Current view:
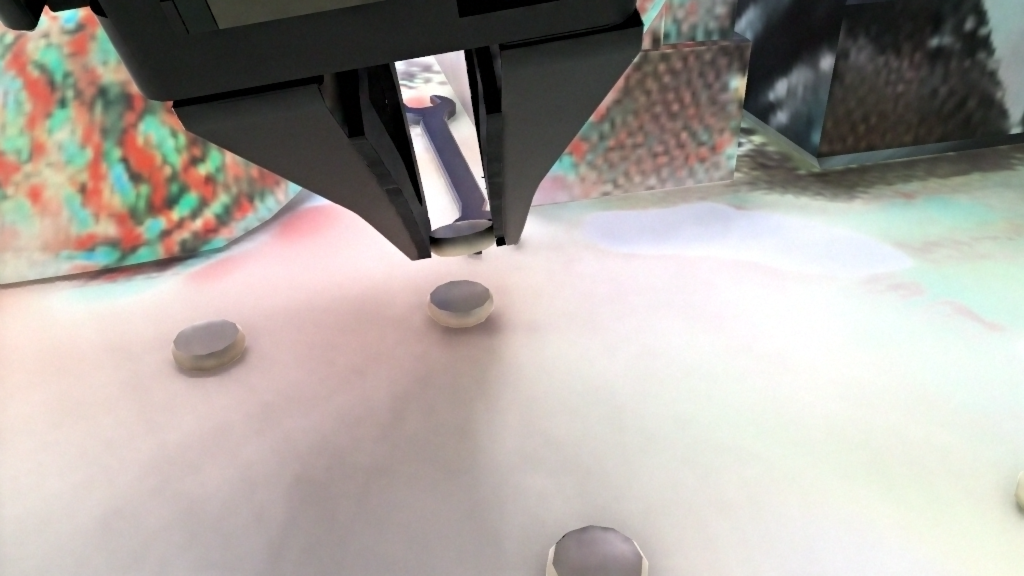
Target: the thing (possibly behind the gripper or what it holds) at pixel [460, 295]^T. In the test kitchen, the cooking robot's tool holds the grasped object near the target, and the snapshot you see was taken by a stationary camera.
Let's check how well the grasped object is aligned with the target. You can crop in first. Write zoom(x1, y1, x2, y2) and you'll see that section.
zoom(390, 180, 540, 330)
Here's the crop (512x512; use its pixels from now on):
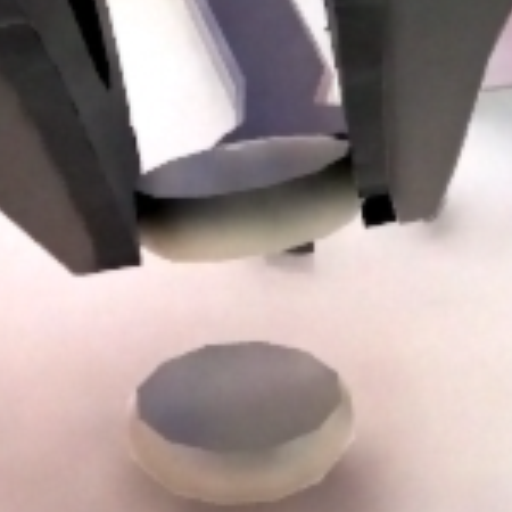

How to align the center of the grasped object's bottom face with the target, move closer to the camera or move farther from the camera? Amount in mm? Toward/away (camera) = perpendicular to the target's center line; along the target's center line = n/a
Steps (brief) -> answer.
Leading end at (253, 229), target at (239, 394)
Gap along the axis ≈ 14.2 mm
Pushed straight on, it lands at (264, 406)
Its miss has a component of 13.4 px closer to the camera
Scale that way ≈ 7.59 px/mm
Offset = 13.4 / 7.59 = 1.8 mm
Answer: 1.8 mm farther

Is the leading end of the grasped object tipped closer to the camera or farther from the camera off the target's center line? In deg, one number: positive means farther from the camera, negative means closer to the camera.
-14

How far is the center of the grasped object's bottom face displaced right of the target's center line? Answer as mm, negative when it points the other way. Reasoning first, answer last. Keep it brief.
Leading end at (253, 229), target at (239, 394)
Gap along the axis ≈ 14.2 mm
Pushed straight on, it lands at (264, 406)
Its miss has a component of 24.6 px right
Scale that way ≈ 14.24 px/mm
Offset = 24.6 / 14.24 = 1.7 mm
Answer: 1.7

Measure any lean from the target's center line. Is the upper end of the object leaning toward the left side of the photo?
Yes

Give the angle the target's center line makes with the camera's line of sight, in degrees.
58

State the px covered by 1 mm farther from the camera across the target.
7.5

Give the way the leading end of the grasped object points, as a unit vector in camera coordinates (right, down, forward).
[0.16, 0.94, 0.30]

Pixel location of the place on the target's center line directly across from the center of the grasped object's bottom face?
(227, 218)

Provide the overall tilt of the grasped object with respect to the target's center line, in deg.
16
